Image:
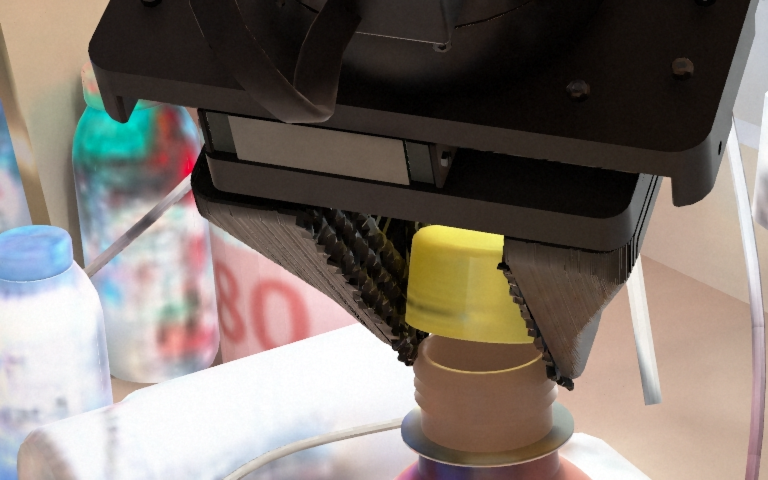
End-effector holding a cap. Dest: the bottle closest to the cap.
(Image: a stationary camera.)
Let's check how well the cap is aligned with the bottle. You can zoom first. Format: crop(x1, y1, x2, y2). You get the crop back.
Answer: crop(370, 220, 600, 450)
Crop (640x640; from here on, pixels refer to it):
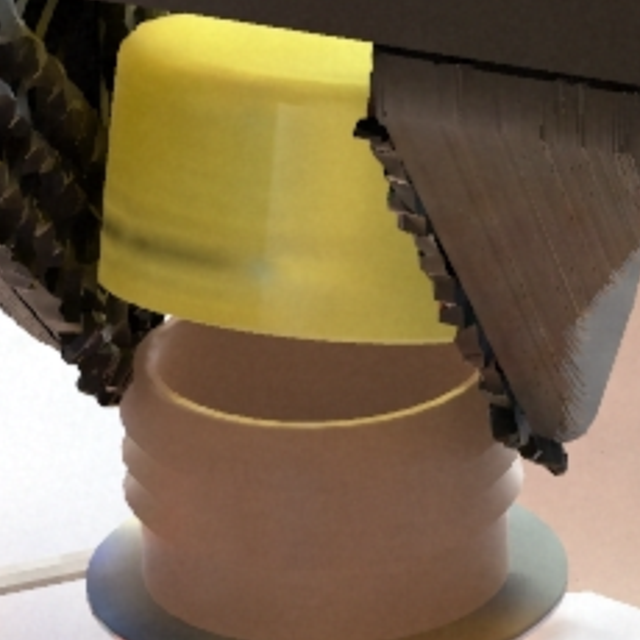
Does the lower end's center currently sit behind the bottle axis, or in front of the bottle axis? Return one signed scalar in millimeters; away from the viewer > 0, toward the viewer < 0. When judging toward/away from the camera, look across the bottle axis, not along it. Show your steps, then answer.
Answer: Lower end at (322, 294), bottle at (318, 355)
Gap along the axis ≈ 5.9 mm
Pushed straight on, it lands at (325, 376)
Its miss has a component of 20.7 px toward the viewer
Scale that way ≈ 6.0 px/mm
Offset = 20.7 / 6.0 = 3.4 mm
Answer: -3.4
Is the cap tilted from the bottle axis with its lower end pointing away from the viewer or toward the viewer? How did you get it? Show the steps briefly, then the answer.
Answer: If it were straight, the cap would be seen about 67° from end-on
It's seen about 78° from end-on
Its rear end leans 78 - 67 = 11° away from the viewer, so its lower end points toward the viewer
Answer: toward
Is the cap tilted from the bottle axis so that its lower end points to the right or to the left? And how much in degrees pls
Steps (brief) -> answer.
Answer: Lower end at (322, 294)
10 mm back along its center line: (334, 147)
If it were straight, that would be at (317, 155)
The difference has a component of 17.9 px to the right
At about 15.12 px/mm, that's 17.9 / 15.12 = 1.2 mm
Its rear end leans asin(1.2 / 10) = 7° that way, so its lower end points to the left
Answer: left, 7°
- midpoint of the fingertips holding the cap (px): (351, 340)
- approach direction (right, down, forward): [0.05, 0.93, 0.36]
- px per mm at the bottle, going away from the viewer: 6.0
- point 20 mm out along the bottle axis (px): (307, 79)
